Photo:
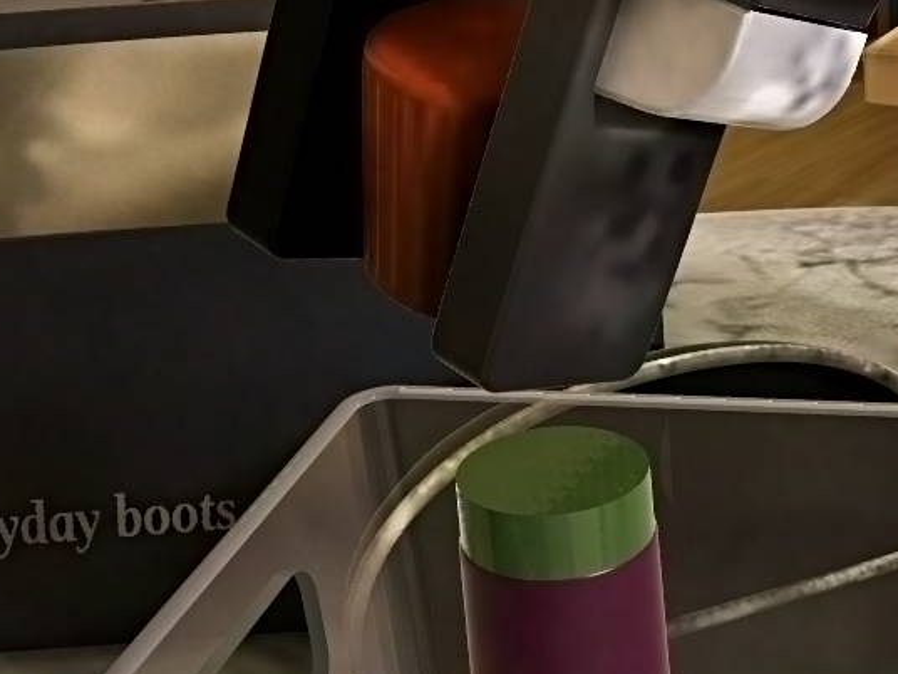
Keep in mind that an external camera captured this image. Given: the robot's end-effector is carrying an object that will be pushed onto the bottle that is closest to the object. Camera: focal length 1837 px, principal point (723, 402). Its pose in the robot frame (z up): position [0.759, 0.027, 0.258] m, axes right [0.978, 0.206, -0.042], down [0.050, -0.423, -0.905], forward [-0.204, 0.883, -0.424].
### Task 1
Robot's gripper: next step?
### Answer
Tilt the object's upper end 6.5 degrees left and 10.5 degrees away from the camera, pivoting on its bottom. Move the object 4 mm right and 11 mm away from the camera. Then guide it straight on.
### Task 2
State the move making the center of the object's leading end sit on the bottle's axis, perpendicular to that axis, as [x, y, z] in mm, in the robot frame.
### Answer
[-0.2, 11.9, 0.0]
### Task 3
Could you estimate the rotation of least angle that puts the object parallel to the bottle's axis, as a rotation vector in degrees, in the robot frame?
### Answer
[-8, -10, 0]
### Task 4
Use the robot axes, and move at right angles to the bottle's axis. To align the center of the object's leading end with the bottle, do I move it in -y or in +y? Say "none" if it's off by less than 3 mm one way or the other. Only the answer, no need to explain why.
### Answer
+y
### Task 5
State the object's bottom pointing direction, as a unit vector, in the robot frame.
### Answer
[-0.17, 0.13, -0.98]
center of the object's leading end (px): (493, 260)
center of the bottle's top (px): (552, 468)
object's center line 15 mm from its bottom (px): (497, 115)
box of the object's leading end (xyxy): [363, 199, 620, 330]
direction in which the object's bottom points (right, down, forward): [-0.10, 0.82, 0.56]
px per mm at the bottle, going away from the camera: 4.3
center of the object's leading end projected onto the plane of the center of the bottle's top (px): (520, 522)
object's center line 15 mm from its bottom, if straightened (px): (477, 104)
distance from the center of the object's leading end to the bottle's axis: 12 mm
